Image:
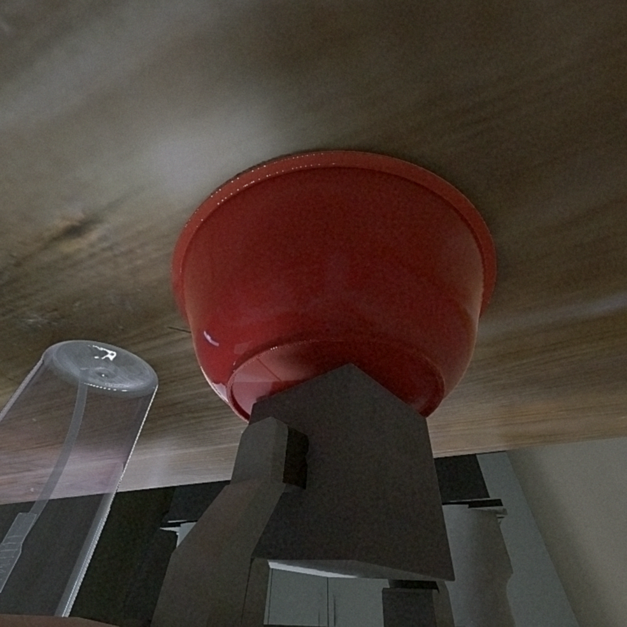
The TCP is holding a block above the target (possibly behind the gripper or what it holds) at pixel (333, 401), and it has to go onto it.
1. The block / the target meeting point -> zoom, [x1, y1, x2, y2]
[230, 240, 560, 570]
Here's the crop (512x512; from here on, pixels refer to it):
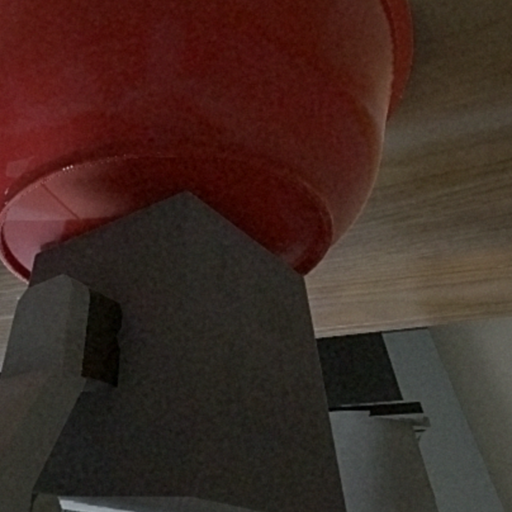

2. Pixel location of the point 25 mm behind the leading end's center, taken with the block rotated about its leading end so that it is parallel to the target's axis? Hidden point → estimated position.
[173, 362]

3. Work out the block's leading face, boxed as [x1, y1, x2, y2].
[34, 188, 305, 315]

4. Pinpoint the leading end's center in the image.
[169, 264]

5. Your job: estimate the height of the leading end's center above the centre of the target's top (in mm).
2.5 mm

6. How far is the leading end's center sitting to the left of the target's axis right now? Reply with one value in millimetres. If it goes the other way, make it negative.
-2.2

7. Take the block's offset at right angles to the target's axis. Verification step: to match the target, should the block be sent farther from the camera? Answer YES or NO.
NO

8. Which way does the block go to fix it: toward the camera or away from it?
Toward the camera, 3.8 mm.

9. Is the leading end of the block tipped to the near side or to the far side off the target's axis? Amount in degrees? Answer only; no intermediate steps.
0°

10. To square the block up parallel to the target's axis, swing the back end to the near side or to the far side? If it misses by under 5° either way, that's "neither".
neither

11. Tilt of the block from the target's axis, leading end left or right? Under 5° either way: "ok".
ok

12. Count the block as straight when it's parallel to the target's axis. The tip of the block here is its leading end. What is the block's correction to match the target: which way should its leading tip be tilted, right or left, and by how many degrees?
Left, 3 degrees

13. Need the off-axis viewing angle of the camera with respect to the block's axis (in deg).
64°

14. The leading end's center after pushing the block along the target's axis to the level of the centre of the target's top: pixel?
[168, 256]

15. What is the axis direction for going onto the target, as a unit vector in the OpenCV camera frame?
[0.01, -0.74, 0.68]

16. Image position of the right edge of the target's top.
[288, 247]

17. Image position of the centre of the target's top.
[160, 250]

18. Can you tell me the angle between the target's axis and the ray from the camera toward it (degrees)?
63°

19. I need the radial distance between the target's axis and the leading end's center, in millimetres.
4.4 mm
